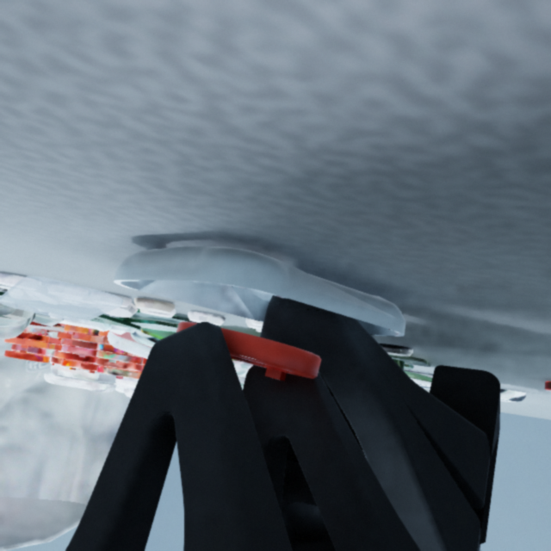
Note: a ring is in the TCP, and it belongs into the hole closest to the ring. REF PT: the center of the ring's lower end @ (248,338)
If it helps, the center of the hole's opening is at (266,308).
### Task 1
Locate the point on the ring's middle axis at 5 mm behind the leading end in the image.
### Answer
(241,365)

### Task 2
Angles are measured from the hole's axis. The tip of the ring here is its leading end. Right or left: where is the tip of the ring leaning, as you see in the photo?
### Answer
right

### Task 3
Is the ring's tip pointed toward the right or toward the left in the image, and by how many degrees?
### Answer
Toward the right, 6°

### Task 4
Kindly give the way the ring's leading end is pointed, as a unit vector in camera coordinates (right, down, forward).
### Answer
[0.26, -0.95, 0.16]

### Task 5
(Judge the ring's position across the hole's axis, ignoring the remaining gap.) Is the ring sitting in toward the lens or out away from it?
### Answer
in

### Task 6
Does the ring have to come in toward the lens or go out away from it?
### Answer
out

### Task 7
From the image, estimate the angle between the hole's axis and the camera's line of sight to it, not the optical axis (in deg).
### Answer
84 deg

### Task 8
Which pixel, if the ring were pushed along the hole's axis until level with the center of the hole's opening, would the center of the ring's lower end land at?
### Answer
(254,304)

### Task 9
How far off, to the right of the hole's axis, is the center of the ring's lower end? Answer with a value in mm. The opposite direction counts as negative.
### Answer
-2.4

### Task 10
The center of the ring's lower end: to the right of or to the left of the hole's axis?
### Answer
left

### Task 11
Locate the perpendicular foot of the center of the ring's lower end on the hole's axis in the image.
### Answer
(261,342)

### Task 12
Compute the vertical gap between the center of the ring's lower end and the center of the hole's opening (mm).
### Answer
6.4 mm
